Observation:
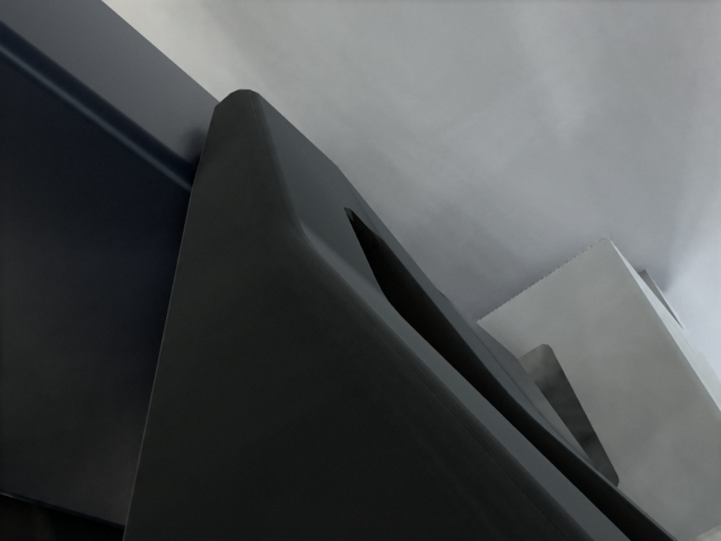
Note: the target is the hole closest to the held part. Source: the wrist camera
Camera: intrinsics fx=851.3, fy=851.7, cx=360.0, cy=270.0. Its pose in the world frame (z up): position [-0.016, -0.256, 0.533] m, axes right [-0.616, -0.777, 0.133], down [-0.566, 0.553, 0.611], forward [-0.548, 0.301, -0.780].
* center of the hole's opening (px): (490, 462)
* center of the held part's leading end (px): (472, 481)
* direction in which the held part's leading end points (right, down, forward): [0.55, 0.43, 0.71]
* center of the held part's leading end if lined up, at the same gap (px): (476, 454)
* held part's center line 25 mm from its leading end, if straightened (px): (383, 433)
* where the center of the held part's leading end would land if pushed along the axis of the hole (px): (486, 489)
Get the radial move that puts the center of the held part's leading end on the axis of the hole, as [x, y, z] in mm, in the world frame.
[0.7, -2.3, -3.6]
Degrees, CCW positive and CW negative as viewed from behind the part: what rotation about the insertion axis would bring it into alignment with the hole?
-9°
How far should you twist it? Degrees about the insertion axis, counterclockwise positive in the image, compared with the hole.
-9
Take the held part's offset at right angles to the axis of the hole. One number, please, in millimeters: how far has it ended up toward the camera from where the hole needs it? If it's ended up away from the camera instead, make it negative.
+1.7 mm
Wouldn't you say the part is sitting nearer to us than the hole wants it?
Yes
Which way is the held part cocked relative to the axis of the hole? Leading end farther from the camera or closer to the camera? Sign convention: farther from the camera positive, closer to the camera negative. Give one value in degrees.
2
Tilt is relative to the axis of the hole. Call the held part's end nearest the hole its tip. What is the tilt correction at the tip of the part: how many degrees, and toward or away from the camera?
2° toward the camera
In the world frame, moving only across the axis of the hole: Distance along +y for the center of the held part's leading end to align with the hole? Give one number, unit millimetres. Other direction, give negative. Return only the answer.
-2.3
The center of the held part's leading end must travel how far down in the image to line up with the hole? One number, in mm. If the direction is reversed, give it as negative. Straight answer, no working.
-4.0
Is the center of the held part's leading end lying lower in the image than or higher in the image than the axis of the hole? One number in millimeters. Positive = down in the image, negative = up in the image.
4.0
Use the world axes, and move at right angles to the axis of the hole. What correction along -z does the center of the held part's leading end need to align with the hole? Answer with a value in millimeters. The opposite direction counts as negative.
3.6
